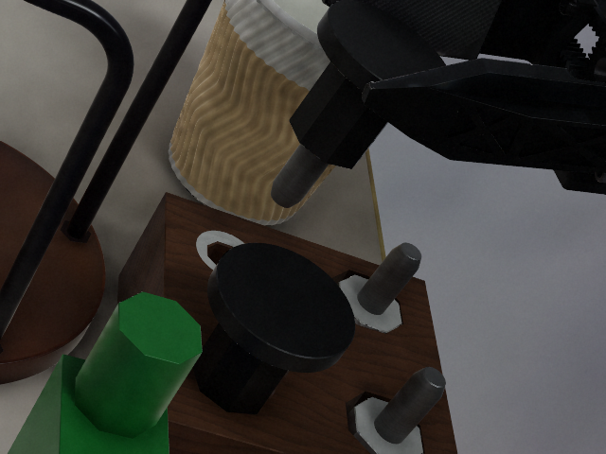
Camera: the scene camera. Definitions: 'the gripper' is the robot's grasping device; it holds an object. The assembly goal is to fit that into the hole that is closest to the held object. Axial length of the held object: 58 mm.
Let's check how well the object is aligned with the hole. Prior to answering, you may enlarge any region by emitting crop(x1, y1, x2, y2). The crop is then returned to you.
crop(120, 50, 400, 330)
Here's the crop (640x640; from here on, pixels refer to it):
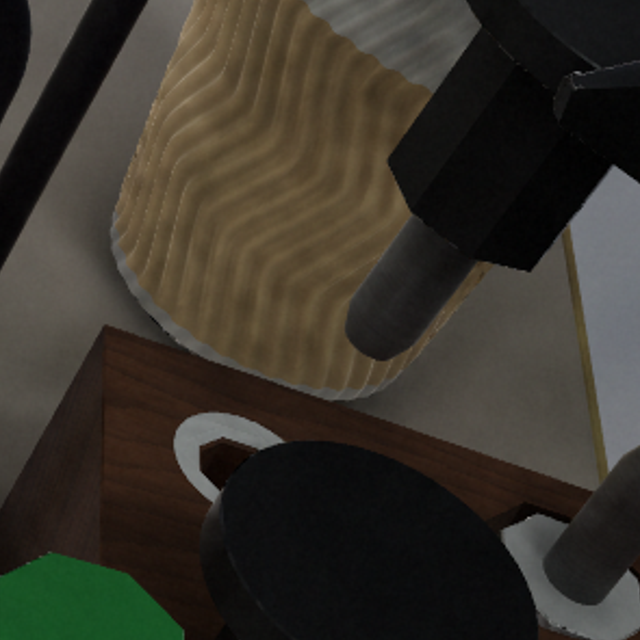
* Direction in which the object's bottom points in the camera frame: [-0.52, 0.68, 0.51]
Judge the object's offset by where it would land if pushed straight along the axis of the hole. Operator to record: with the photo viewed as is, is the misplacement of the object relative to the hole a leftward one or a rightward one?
Rightward
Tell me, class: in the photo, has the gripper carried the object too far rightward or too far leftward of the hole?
It has carried it too far rightward.
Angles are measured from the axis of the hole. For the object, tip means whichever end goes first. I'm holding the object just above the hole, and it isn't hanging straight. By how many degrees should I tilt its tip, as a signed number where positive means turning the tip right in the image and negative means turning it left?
4°
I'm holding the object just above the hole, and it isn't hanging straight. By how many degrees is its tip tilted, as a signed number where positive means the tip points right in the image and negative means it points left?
-4°
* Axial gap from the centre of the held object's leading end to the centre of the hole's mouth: 27.3 mm
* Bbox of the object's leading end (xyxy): [340, 318, 396, 365]
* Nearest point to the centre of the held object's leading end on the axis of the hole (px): [336, 319]
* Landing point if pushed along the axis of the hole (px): [275, 488]
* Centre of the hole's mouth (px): [244, 467]
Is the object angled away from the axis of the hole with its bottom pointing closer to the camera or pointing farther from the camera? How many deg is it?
3 degrees closer
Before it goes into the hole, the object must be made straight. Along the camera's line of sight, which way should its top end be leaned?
Toward the camera
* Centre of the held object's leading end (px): [368, 341]
